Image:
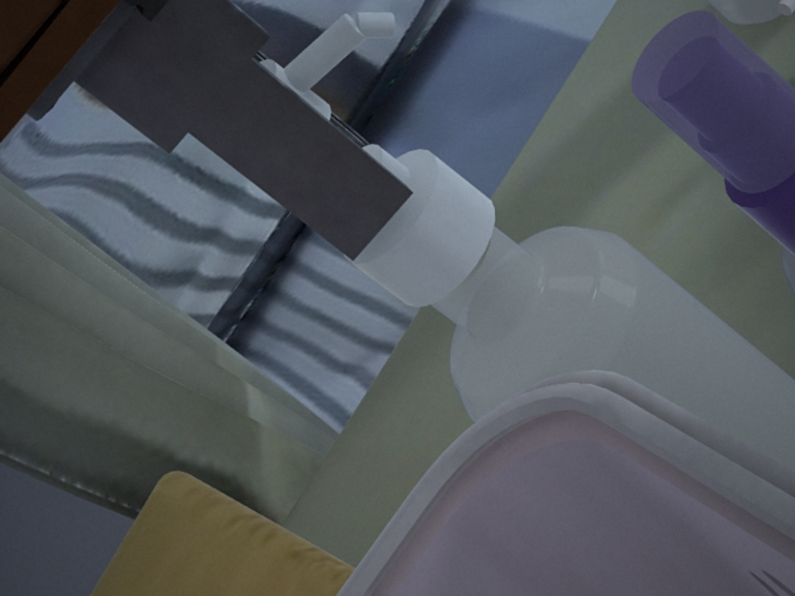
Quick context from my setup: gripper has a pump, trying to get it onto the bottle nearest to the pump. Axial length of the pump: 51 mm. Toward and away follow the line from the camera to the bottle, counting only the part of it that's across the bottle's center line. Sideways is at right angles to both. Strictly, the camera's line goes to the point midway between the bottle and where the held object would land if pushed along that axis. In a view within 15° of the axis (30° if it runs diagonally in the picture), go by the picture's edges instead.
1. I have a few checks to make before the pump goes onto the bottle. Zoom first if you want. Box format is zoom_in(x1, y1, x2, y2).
zoom_in(330, 150, 580, 400)
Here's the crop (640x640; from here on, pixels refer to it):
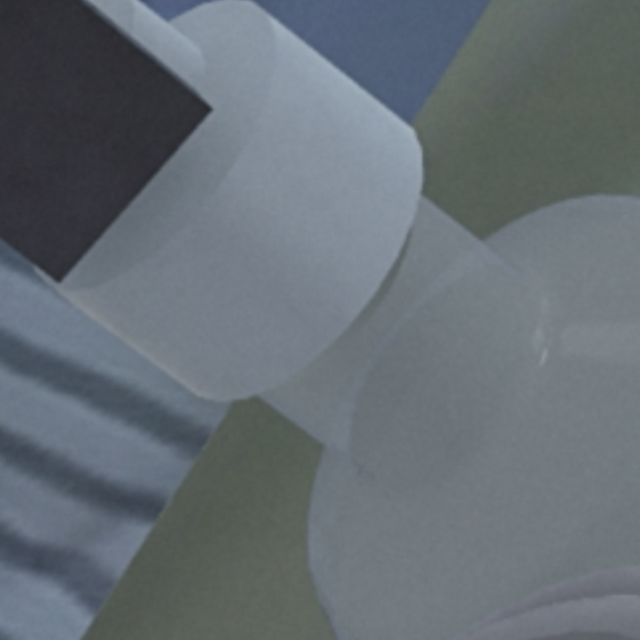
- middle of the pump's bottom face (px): (301, 259)
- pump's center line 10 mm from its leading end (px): (207, 181)
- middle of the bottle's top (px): (442, 374)
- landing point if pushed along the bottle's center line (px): (446, 369)
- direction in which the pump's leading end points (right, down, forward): [0.68, 0.55, 0.48]
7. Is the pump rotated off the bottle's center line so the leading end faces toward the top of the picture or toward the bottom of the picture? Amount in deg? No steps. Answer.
down, 2°
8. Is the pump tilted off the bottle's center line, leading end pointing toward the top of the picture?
no
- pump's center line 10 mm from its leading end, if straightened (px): (204, 185)
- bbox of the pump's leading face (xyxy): [175, 118, 430, 403]
